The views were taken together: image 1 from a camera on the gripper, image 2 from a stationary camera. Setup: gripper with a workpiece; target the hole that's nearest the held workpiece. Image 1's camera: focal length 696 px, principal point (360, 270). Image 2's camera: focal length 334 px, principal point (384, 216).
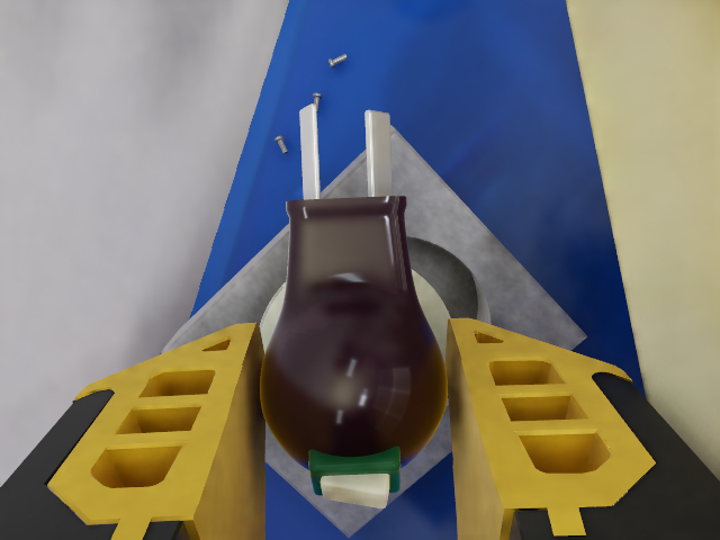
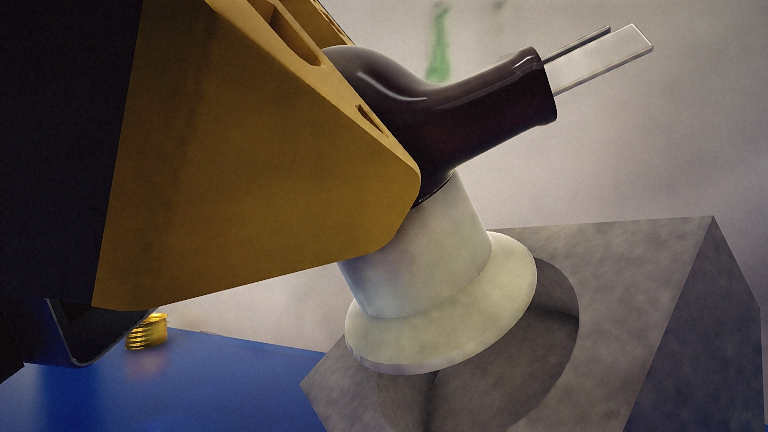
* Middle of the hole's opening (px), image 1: (393, 331)
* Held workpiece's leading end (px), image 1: (356, 352)
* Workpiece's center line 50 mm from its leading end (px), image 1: (352, 397)
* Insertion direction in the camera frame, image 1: [0.00, -0.24, 0.97]
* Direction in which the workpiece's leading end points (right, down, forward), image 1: [0.01, -0.04, 1.00]
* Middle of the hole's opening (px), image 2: (463, 331)
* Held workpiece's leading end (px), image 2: (434, 293)
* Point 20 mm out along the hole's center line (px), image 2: (410, 268)
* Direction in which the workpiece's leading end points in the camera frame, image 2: [0.44, 0.85, 0.30]
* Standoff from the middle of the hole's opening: 6.4 mm
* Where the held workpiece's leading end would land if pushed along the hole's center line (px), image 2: (449, 311)
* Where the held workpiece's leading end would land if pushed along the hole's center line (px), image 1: (356, 343)
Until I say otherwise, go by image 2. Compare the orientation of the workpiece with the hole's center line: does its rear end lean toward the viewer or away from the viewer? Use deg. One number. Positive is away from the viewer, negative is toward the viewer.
-4
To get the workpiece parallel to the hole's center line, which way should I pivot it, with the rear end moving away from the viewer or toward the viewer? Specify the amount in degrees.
Away, 4°
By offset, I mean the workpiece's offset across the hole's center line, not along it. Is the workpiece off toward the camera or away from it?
away
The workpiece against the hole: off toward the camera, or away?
away
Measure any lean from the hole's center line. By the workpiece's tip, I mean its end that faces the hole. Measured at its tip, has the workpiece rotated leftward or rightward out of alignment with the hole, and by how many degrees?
Leftward, 11°
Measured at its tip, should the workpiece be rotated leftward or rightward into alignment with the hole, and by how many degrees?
Rightward, 11°
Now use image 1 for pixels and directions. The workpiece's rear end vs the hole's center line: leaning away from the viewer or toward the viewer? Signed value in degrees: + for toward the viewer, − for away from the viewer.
+12
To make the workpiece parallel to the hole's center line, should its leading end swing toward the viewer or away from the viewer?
Toward
